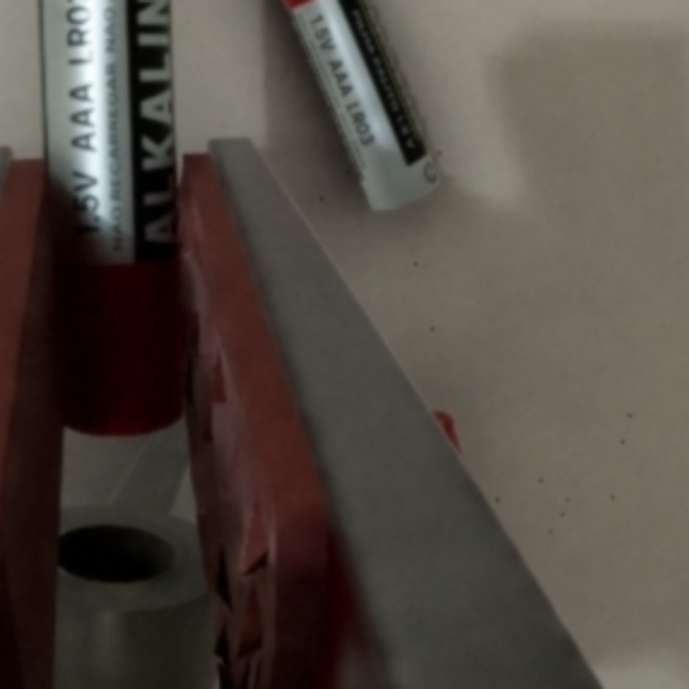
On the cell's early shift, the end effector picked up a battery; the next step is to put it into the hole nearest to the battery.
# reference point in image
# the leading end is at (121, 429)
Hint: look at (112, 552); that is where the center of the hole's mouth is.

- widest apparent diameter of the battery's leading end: 124 px
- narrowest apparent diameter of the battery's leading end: 44 px
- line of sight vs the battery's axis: 69°
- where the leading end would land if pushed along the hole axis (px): (113, 567)
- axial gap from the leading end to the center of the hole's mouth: 12.8 mm
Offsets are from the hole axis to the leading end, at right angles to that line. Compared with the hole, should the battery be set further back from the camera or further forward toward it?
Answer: Further back
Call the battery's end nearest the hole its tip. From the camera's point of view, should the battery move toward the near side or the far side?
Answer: Toward the far side.
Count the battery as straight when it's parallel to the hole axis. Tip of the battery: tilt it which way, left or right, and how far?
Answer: 6° to the left
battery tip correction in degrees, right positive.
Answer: -6
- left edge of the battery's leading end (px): (59, 430)
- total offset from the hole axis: 2.8 mm
